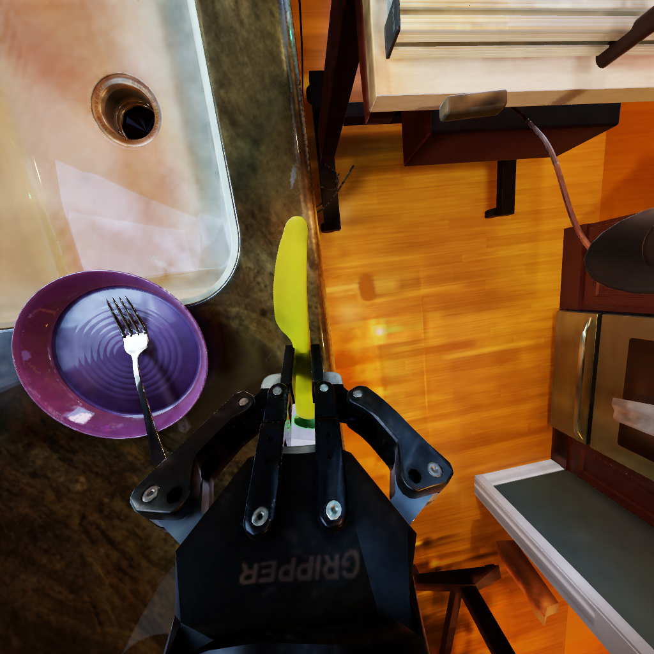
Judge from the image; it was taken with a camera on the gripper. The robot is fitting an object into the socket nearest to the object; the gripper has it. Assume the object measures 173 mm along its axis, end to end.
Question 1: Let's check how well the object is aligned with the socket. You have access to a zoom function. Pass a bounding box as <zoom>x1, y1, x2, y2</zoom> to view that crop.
<zoom>240, 340, 350, 450</zoom>
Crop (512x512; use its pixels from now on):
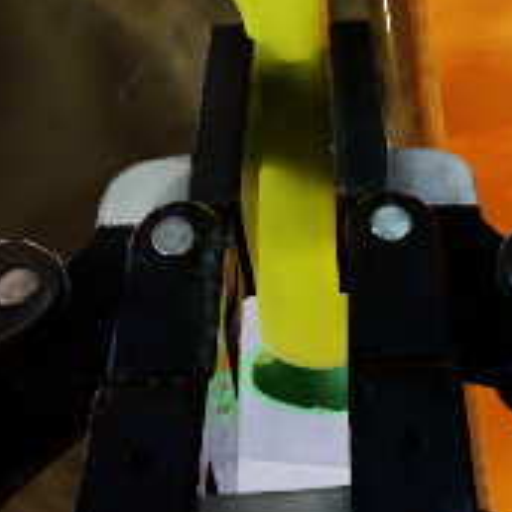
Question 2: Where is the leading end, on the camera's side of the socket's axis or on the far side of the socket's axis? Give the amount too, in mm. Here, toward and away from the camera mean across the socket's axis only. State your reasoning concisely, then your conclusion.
Leading end at (319, 361), socket at (320, 376)
Gap along the axis ≈ 10.6 mm
Pushed straight in, it lands at (315, 390)
Its miss has a component of 14.7 px towards the camera
Scale that way ≈ 4.39 px/mm
Offset = 14.7 / 4.39 = 3.3 mm
Answer: Camera's side, 3.3 mm
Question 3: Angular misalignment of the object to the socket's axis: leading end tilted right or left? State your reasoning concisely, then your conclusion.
Leading end at (319, 361)
50 mm back along its center line: (304, 192)
If it were straight, that would be at (342, 198)
The difference has a component of 38.0 px left
At about 5.67 px/mm, that's 38.0 / 5.67 = 6.7 mm
Its back end leans asin(6.7 / 50) = 8° that way, so its leading end points right
Answer: Right
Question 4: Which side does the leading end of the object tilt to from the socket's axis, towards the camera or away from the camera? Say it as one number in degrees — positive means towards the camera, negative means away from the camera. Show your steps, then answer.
If it were straight, the object would be seen about 33° from end-on
It's seen about 34° from end-on
Its back end leans 34 - 33 = 1° away from the camera, so its leading end points towards the camera
Answer: +1
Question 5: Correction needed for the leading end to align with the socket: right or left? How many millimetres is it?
Right, 0.6 mm
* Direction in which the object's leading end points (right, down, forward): [0.00, 0.83, 0.56]
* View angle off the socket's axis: 32°
